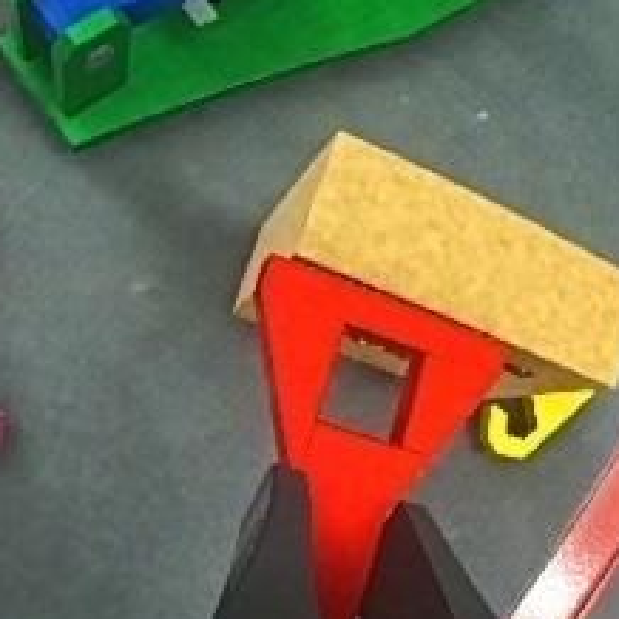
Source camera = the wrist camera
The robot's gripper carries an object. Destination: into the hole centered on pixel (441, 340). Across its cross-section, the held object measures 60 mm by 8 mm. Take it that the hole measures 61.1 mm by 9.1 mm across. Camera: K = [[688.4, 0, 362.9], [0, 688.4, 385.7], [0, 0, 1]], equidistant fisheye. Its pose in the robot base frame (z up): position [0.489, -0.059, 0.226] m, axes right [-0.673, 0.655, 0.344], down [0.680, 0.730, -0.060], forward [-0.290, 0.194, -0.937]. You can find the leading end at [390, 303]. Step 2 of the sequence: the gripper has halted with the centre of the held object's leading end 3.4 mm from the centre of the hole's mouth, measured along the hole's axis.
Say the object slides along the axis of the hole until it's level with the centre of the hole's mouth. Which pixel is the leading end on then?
[394, 289]
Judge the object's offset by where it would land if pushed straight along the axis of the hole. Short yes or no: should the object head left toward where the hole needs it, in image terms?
No
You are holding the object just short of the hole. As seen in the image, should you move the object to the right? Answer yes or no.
Yes
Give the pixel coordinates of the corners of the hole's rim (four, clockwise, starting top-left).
[334, 303], [345, 297], [539, 375], [521, 377]
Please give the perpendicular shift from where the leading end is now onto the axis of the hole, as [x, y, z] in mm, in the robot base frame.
[-12.0, 22.2, -24.7]
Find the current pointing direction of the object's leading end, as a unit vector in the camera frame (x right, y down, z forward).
[0.27, -0.95, 0.16]
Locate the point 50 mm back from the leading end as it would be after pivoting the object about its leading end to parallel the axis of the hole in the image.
[327, 518]
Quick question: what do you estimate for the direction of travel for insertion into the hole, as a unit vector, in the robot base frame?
[-0.88, -0.48, 0.00]
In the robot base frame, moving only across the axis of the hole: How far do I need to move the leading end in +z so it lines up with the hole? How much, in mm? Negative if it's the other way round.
-24.7
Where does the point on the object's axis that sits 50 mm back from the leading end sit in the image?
[329, 518]
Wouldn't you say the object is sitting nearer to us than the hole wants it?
Yes
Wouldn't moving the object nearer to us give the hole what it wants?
No
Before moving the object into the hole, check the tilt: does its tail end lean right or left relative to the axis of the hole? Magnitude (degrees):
0 degrees
